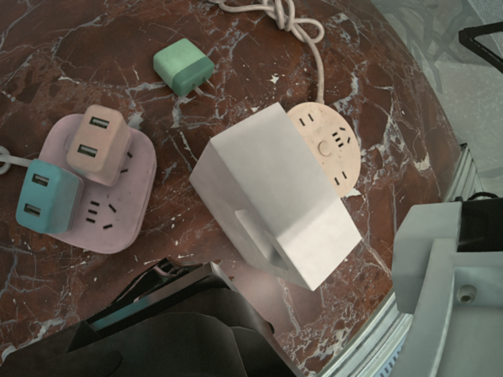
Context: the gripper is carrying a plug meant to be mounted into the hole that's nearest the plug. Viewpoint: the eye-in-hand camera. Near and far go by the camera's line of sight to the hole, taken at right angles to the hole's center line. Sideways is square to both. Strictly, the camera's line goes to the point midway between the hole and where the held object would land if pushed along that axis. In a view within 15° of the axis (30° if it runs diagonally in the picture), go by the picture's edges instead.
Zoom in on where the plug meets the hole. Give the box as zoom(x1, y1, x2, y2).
zoom(180, 170, 310, 300)
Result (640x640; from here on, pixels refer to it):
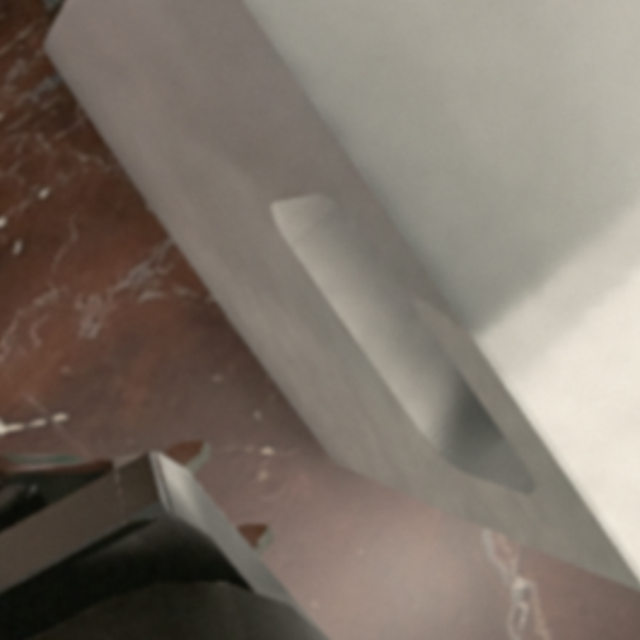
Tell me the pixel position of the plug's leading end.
[228, 485]
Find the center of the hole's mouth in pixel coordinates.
[397, 347]
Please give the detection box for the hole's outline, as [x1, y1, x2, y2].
[261, 190, 551, 502]
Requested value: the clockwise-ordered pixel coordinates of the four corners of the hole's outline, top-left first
[261, 204], [335, 190], [551, 502], [446, 466]
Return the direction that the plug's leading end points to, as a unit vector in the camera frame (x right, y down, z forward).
[0.49, -0.49, 0.72]
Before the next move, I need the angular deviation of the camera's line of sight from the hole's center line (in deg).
75°
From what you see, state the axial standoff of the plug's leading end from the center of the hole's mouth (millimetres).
25.8 mm
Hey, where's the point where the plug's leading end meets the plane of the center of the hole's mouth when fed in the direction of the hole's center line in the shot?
[404, 345]
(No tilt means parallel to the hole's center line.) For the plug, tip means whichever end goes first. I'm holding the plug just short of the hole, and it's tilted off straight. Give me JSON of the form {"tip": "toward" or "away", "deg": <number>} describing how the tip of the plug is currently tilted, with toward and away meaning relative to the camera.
{"tip": "away", "deg": 23}
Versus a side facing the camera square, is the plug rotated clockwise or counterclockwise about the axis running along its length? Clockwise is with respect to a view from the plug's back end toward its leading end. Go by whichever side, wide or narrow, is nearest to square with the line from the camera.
Clockwise
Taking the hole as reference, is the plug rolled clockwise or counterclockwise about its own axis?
Clockwise
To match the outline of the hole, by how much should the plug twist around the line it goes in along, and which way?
Anticlockwise, 10°.
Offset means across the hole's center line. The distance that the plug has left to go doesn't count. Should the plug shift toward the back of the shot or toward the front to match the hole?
Toward the back
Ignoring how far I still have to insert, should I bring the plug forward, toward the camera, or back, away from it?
I should bring it back.
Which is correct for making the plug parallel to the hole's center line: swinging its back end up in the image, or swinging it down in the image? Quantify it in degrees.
Up, 11°
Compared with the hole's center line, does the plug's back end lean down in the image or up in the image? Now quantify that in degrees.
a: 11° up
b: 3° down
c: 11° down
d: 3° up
c
